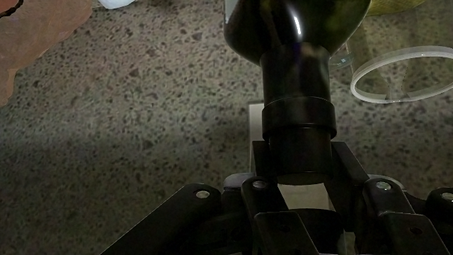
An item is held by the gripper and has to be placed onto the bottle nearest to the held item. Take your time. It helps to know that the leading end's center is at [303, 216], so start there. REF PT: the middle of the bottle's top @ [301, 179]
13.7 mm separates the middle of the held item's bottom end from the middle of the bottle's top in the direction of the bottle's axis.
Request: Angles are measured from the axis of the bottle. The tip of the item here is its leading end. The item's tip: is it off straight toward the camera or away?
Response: Away, by 5.6°.

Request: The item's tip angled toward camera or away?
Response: away

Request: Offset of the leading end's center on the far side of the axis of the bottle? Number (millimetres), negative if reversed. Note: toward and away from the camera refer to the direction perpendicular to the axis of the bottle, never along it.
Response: 5

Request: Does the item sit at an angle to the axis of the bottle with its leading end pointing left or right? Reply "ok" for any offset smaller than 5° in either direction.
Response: ok

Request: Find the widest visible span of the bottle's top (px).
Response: 64 px

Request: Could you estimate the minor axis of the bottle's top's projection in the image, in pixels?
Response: 13 px

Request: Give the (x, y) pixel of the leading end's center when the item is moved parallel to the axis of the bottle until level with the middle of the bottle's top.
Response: [301, 182]
